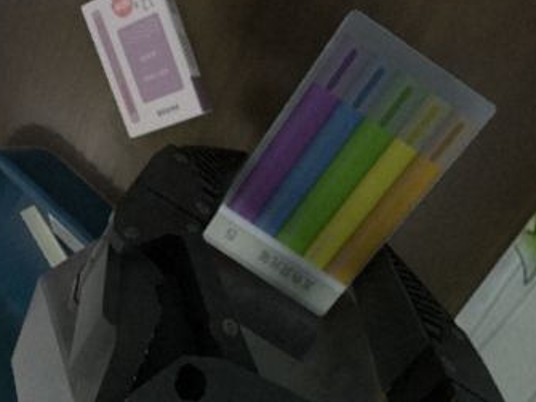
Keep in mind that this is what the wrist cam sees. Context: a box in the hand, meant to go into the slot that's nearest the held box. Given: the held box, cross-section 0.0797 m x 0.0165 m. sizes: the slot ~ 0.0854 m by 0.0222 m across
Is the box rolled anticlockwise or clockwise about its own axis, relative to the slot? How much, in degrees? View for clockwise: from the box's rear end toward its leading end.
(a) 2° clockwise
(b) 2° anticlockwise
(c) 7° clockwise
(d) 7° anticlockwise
d
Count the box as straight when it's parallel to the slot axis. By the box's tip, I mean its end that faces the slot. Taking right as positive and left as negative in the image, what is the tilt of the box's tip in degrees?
-7°
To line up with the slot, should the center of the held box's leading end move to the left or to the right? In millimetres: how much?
2.0 mm left
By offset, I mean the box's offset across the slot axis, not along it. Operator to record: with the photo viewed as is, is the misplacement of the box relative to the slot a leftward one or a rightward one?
Rightward
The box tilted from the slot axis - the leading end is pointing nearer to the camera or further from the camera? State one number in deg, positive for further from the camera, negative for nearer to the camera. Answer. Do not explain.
-5
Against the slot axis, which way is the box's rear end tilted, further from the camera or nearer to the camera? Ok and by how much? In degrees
5° further
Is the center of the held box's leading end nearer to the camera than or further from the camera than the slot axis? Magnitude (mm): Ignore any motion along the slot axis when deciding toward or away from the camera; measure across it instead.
22.5 mm further
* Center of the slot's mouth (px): [238, 301]
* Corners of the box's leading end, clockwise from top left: [205, 223], [318, 298], [321, 319], [197, 237]
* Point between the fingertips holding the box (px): [300, 206]
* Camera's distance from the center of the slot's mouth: 16.9 cm
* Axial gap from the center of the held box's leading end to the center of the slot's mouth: 5.5 mm
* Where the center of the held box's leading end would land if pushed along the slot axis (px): [256, 277]
